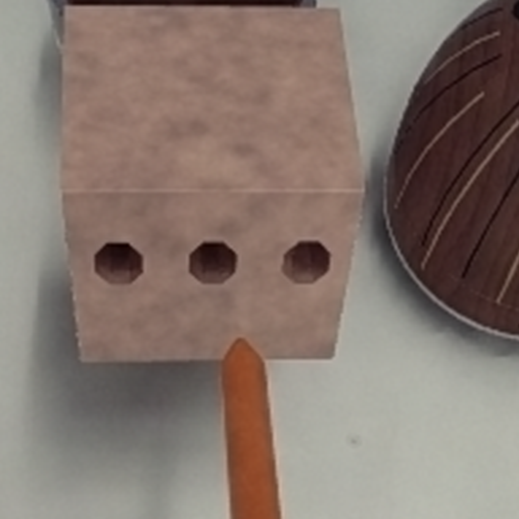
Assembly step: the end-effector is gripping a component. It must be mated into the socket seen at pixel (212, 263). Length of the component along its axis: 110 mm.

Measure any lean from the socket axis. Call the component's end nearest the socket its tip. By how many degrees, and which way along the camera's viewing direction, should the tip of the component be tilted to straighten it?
10° toward the camera

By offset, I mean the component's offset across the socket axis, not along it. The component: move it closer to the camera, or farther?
Farther

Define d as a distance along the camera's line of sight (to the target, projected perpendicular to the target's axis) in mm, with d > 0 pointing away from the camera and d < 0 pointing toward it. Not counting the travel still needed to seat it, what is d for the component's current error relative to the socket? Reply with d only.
-5

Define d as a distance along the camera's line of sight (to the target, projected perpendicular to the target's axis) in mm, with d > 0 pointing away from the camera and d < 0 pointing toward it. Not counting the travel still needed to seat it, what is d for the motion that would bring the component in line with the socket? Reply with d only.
5

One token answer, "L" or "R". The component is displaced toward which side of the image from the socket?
R
